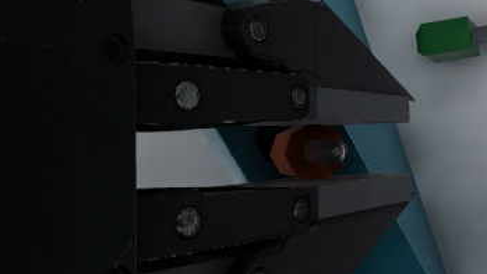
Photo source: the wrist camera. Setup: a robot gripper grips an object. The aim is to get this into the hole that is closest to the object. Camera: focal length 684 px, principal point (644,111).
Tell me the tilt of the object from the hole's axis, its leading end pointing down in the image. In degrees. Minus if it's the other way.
0
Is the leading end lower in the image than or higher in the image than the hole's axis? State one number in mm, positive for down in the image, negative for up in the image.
3.8
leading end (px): (299,151)
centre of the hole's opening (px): (289,135)
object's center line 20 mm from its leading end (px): (318,151)
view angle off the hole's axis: 10 degrees
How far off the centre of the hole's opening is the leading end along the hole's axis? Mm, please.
Hard to tell from nearly end-on: about 0 to 14 mm. A side view would settle it.
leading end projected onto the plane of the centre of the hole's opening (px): (298,151)
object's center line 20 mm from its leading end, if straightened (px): (318,151)
